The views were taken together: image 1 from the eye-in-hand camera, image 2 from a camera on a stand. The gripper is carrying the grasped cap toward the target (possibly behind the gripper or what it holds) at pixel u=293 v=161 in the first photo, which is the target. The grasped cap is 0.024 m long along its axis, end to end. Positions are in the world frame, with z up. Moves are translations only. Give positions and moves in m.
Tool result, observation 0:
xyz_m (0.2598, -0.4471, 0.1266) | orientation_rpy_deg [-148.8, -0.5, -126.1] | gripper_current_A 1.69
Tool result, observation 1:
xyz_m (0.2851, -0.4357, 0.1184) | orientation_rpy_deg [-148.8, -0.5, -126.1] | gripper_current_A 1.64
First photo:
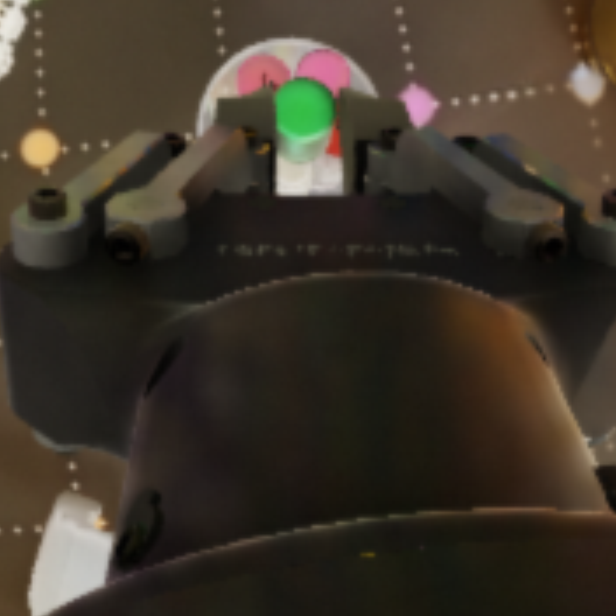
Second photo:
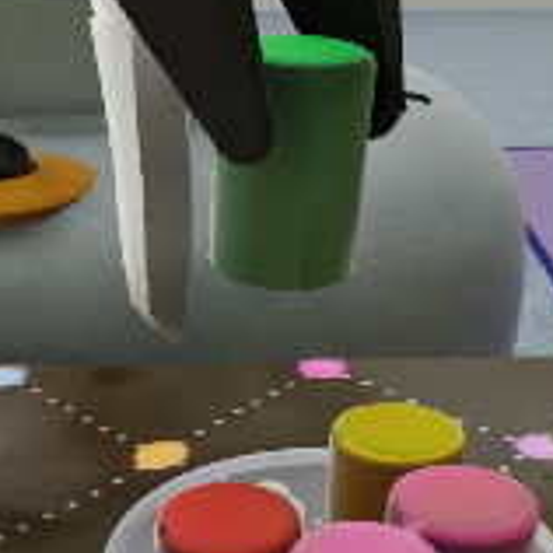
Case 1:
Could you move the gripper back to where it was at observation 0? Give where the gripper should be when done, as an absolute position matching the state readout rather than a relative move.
(0.2598, -0.4471, 0.1266)
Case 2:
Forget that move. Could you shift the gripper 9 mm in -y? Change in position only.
(0.0000, -0.0090, 0.0000)
